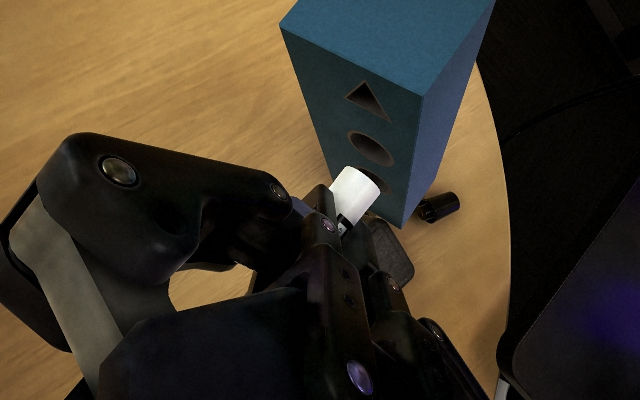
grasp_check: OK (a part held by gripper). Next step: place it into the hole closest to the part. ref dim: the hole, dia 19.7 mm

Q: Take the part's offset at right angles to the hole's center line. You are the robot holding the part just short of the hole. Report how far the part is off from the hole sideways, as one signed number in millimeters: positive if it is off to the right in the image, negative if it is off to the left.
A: +5.0 mm
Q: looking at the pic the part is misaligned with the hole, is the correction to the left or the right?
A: to the left
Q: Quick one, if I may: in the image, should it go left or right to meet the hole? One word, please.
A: left
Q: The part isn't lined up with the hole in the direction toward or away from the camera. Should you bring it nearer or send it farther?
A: Nearer
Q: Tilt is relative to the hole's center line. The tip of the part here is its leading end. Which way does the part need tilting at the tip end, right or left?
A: Left
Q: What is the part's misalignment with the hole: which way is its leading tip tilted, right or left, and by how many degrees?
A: Right, 3 degrees
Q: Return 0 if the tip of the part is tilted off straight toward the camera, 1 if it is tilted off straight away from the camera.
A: 0
